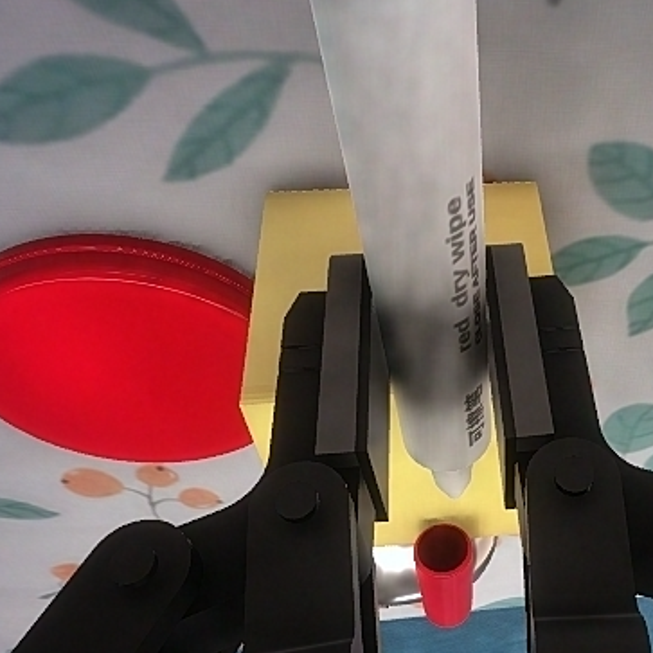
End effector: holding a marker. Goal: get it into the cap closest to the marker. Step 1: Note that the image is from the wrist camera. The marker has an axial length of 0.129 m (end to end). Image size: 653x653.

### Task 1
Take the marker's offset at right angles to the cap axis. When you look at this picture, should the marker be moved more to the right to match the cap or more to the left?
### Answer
left

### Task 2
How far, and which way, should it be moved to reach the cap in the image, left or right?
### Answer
4 mm left

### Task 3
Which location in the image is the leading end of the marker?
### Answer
(454, 493)

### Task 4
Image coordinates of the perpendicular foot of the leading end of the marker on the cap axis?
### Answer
(436, 481)

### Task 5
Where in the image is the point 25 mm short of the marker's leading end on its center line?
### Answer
(447, 435)

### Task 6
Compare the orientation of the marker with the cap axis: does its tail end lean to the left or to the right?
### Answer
left

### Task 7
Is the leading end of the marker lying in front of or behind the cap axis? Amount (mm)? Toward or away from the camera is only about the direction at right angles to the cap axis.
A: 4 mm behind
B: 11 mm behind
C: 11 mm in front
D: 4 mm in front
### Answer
D

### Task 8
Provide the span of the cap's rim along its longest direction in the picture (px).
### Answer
51

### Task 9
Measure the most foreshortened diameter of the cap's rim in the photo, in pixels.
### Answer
46

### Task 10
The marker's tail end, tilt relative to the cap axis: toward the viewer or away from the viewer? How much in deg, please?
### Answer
3° toward

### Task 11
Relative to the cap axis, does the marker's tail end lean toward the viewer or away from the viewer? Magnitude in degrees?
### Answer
3° toward

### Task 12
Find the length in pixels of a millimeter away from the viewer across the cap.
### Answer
3.5

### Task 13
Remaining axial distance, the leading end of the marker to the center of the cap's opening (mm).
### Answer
34 mm

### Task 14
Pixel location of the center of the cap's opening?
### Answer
(442, 548)

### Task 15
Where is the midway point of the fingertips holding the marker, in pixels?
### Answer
(434, 318)

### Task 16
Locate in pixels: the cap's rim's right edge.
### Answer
(468, 545)

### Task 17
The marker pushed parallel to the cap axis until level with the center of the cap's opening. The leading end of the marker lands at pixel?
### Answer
(459, 559)
